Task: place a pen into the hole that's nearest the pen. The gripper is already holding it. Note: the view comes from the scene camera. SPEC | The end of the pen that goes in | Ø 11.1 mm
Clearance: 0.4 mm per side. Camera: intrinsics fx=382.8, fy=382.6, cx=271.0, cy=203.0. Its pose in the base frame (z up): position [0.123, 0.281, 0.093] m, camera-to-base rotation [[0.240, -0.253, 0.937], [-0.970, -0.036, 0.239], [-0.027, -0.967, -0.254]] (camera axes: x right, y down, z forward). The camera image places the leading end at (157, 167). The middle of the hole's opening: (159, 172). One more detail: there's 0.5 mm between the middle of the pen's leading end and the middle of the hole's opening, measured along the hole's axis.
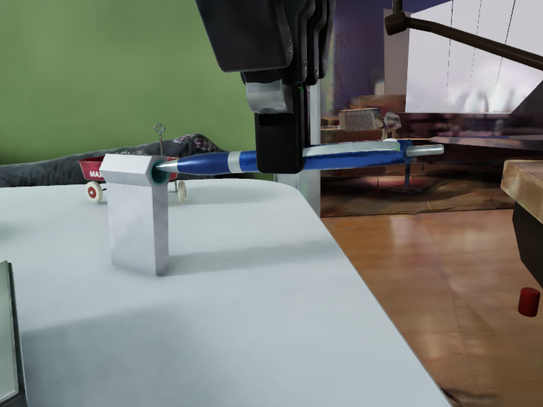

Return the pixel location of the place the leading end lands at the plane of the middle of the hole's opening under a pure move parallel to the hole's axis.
(156, 167)
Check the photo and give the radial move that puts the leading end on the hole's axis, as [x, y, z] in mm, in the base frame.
[1.6, -0.4, -3.2]
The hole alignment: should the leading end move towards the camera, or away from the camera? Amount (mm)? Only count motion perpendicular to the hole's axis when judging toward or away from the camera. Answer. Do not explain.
2.3 mm away
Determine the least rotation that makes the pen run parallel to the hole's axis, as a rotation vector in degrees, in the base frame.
[5, -1, -9]
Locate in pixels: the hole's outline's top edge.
(160, 161)
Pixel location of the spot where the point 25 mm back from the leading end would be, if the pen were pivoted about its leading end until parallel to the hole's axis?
(193, 170)
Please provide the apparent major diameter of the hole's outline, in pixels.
22
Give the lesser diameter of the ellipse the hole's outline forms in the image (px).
16
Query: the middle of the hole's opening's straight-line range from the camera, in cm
21.8 cm
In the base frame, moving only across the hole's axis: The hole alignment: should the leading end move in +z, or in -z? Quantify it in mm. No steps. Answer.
3.2 mm -z
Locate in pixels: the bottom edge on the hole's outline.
(158, 183)
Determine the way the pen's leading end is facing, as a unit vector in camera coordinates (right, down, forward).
[-0.94, 0.02, 0.35]
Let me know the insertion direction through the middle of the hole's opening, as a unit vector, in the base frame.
[0.25, 0.97, 0.00]
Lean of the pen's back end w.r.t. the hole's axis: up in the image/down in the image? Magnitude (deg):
7° up
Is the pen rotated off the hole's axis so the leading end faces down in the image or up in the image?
down
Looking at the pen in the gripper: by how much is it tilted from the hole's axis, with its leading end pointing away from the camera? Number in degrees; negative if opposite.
-7
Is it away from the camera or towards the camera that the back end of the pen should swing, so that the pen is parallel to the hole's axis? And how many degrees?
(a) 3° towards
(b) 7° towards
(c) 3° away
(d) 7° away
b
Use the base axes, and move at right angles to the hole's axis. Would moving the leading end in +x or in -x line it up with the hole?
+x
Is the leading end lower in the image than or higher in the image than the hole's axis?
higher
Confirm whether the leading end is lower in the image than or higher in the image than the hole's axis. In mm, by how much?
2.7 mm higher
